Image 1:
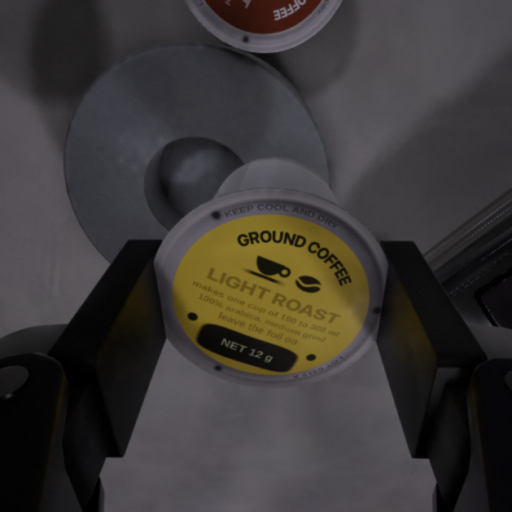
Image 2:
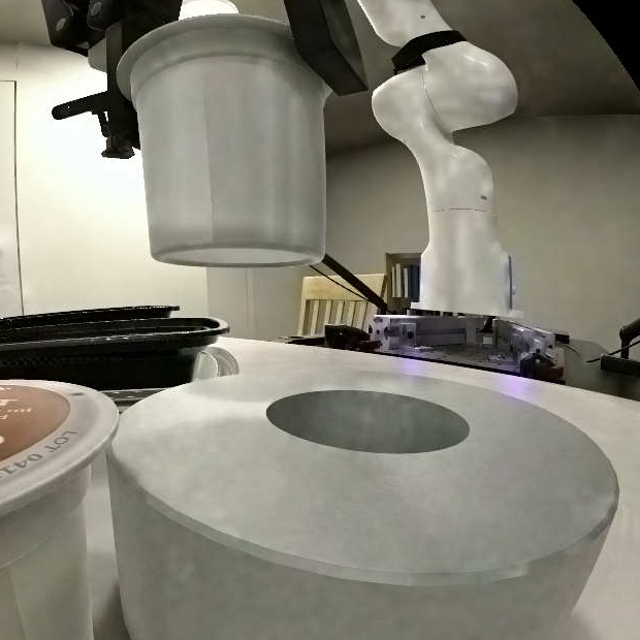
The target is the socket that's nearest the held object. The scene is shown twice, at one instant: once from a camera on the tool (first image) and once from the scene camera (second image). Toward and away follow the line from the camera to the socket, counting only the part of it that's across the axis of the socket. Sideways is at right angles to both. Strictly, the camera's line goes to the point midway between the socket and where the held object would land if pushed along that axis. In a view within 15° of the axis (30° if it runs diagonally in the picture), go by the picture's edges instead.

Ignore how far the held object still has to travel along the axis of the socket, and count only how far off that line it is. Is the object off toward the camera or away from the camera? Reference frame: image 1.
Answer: toward the camera
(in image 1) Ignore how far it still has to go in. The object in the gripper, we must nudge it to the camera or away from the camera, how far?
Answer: Away from the camera, 11 mm.
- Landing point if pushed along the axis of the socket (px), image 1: x=275, y=186
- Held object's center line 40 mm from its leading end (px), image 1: x=271, y=291
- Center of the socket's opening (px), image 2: x=368, y=414
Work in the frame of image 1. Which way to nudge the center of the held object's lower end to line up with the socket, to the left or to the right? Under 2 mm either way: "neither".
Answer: Left
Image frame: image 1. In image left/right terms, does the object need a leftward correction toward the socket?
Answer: Yes
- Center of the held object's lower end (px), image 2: x=237, y=260
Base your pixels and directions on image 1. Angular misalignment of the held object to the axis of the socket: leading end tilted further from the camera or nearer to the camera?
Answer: Nearer
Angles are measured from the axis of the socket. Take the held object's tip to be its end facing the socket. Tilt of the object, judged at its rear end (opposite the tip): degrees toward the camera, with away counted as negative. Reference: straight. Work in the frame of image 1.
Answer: -3°
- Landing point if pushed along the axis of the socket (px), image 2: x=241, y=396
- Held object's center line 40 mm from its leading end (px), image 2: x=228, y=95
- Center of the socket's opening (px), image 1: x=199, y=192
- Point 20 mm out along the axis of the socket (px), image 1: x=188, y=212
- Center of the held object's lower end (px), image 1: x=275, y=216
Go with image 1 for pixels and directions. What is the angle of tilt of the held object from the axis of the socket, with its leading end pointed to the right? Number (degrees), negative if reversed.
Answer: 0
